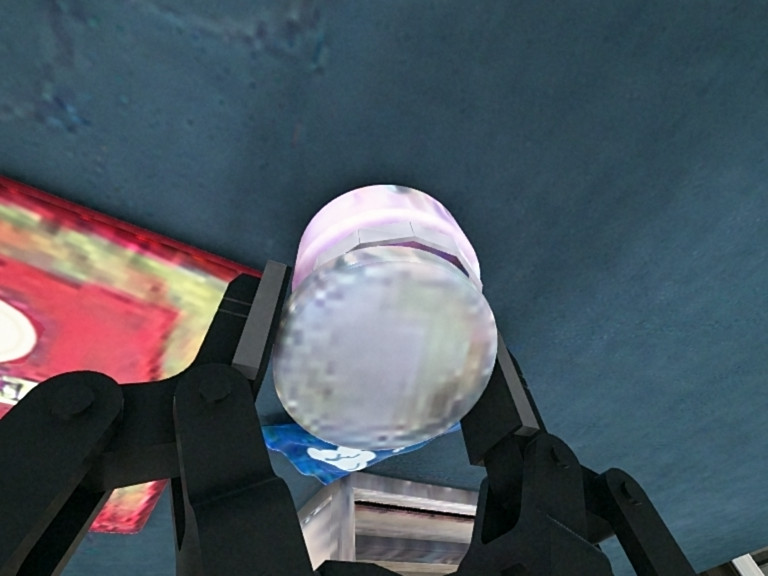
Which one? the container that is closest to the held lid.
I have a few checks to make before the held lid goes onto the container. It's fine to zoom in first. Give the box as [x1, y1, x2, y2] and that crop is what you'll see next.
[200, 120, 610, 530]
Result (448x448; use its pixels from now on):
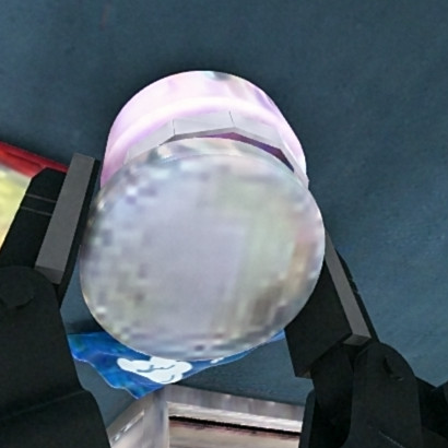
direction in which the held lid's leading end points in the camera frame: [-0.15, -0.40, 0.90]
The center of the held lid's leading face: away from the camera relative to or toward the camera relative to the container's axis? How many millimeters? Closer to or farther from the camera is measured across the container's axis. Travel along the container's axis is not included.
away, 2.4 mm
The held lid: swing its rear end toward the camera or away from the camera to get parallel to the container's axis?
away
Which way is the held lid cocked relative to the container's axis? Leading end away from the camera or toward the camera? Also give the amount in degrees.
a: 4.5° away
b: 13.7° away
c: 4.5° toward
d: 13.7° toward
b
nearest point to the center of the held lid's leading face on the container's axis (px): (217, 238)
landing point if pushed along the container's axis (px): (197, 223)
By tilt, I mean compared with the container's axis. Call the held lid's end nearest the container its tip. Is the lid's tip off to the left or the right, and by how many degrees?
The left, 4.4°
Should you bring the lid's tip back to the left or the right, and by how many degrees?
The right, 4.4°
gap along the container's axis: 9.4 mm
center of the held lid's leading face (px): (201, 248)
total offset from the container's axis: 5.2 mm
